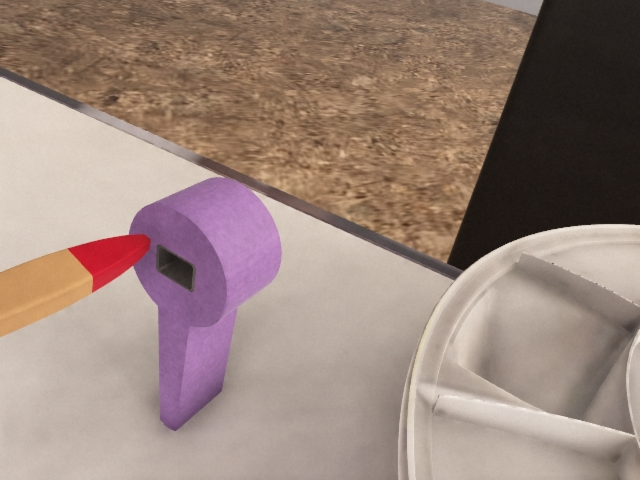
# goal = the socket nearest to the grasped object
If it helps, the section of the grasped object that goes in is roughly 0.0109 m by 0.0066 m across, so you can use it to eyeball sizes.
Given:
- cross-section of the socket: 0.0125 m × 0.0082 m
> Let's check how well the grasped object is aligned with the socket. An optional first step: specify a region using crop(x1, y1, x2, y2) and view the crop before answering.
crop(10, 160, 210, 360)
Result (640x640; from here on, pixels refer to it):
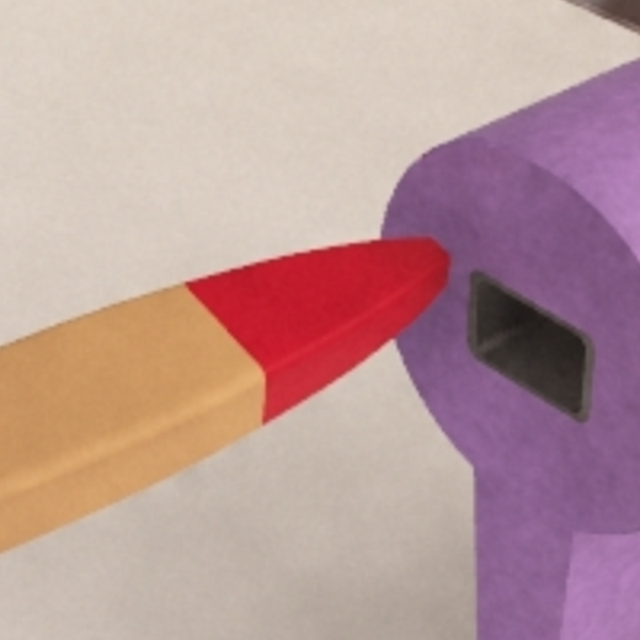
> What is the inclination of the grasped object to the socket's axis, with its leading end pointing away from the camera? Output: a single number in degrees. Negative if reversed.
-6
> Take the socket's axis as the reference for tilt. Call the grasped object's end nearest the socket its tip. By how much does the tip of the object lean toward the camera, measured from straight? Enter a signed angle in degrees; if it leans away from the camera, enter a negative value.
6°
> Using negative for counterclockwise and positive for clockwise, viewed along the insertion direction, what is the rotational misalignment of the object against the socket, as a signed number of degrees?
+11°
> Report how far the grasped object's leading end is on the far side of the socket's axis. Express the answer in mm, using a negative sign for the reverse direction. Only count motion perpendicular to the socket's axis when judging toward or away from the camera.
+0.4
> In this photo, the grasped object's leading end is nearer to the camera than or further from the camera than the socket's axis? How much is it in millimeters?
0.4 mm further
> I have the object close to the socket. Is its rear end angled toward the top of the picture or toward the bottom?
Top
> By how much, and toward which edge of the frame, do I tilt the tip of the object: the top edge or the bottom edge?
3° toward the top edge
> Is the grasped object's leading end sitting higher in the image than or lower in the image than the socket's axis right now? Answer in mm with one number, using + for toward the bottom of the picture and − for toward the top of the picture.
-9.9
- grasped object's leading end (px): (438,262)
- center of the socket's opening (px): (529,346)
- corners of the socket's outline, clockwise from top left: (478,276), (586,340), (580,417), (475,352)
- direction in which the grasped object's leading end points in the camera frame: [0.63, -0.35, 0.69]
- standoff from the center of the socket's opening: 3.4 mm
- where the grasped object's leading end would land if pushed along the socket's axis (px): (468,246)
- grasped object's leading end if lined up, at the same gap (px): (500,363)
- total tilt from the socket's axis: 7°
